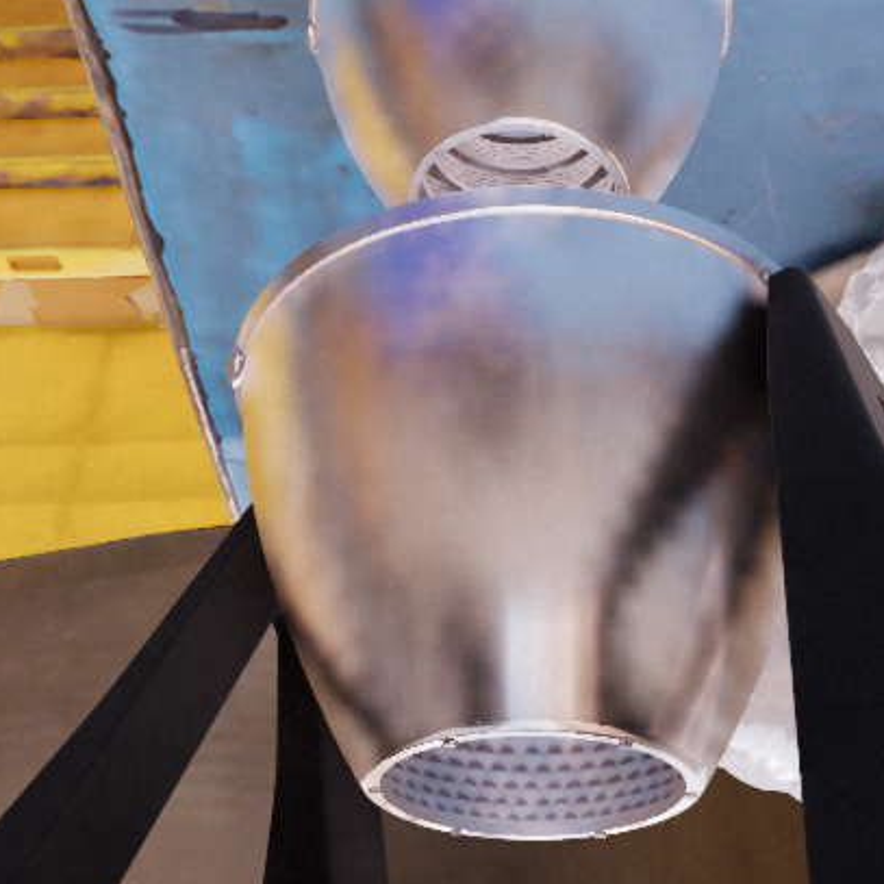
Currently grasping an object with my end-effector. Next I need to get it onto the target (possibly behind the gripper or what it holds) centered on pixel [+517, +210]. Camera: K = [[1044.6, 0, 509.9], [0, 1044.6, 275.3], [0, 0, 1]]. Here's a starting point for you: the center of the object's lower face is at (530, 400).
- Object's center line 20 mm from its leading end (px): (531, 548)
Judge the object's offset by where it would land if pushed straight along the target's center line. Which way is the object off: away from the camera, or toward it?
away
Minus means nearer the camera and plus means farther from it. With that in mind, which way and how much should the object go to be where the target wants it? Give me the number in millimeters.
-3 mm
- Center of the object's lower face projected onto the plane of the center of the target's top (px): (531, 224)
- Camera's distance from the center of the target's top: 14.8 cm
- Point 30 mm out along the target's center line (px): (514, 378)
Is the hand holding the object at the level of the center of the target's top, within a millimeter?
No
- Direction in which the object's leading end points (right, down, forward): [0.01, -0.73, 0.68]
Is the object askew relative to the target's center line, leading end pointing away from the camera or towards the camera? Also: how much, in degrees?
0 deg
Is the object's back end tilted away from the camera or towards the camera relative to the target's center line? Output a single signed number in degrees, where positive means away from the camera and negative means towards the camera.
0
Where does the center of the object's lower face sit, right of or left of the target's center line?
Right
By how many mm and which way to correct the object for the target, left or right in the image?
2 mm left
